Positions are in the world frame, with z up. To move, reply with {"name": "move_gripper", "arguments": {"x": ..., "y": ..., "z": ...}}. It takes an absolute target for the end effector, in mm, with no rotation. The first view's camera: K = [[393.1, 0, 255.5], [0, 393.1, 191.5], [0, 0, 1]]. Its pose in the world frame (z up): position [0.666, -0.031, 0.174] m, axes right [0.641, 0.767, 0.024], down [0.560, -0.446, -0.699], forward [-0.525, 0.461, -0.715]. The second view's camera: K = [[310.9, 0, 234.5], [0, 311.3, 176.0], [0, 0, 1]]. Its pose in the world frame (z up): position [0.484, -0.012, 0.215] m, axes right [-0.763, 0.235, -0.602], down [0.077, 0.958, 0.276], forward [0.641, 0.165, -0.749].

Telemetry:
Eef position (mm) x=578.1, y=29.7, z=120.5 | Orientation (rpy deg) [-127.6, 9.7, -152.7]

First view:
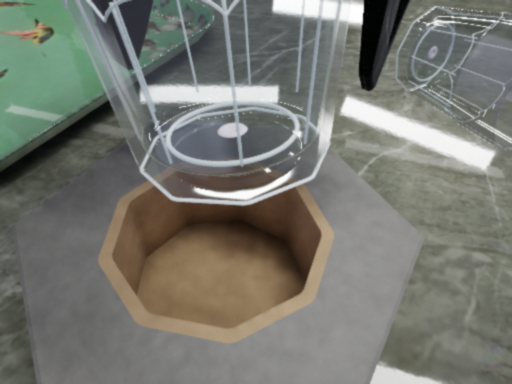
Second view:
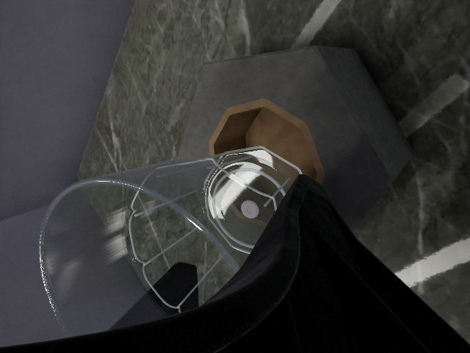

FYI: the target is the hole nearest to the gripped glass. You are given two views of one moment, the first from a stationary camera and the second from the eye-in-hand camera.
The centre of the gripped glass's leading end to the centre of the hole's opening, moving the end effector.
{"name": "move_gripper", "arguments": {"x": 587.2, "y": 14.9, "z": 97.6}}
